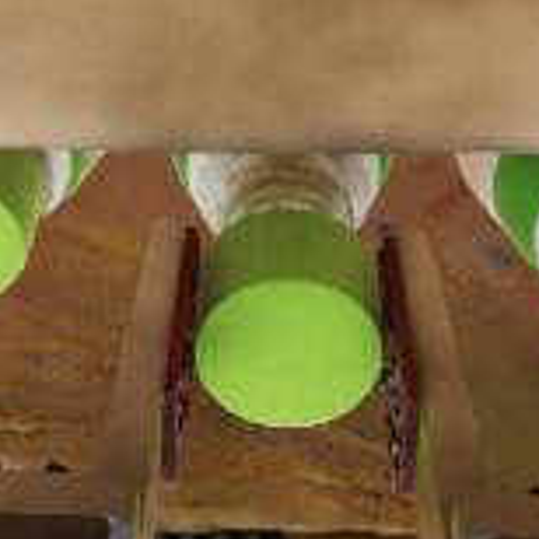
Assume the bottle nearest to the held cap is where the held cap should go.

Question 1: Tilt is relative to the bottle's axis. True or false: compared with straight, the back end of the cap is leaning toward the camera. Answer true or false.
true

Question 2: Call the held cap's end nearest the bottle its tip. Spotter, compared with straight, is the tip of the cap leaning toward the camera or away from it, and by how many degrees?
Away from the camera, 3°

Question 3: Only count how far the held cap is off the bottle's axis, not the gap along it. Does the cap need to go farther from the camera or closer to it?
Farther from the camera, by 5.7 mm.
